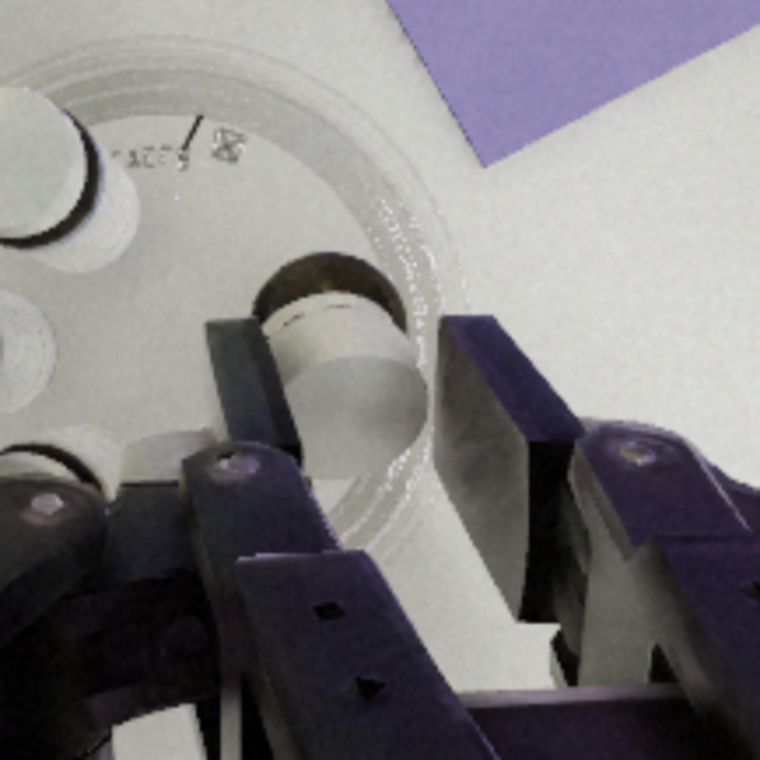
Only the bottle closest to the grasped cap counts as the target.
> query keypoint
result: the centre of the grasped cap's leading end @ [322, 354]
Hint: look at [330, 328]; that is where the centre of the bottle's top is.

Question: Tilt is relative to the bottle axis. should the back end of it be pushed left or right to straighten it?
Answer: left
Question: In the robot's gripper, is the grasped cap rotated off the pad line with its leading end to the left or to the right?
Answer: left
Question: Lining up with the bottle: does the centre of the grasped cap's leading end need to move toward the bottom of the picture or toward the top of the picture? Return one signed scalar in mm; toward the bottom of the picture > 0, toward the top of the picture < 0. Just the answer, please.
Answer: -3.8
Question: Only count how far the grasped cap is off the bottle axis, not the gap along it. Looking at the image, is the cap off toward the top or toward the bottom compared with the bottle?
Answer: It's off toward the bottom of the image.
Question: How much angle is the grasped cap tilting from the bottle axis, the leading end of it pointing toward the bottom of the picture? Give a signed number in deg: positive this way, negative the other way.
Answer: -38
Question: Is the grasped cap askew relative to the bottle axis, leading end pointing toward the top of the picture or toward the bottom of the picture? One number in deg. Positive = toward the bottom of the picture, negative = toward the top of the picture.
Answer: -38
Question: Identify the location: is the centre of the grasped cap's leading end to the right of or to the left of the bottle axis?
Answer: left
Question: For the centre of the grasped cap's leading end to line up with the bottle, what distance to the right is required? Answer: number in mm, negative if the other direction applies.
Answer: 1.7
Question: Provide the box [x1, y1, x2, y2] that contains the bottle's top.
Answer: [268, 266, 394, 391]
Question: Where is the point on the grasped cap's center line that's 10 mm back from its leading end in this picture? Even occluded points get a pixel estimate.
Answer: [341, 402]
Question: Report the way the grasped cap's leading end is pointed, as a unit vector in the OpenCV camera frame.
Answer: [-0.11, -0.56, 0.82]
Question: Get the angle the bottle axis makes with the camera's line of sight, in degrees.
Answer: 2
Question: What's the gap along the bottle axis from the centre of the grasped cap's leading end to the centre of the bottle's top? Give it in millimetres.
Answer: Can't tell exactly when looking along the axis: roughly 3 to 23 mm. A side view would help.
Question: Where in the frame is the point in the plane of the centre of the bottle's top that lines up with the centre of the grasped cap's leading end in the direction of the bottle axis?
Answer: [319, 354]
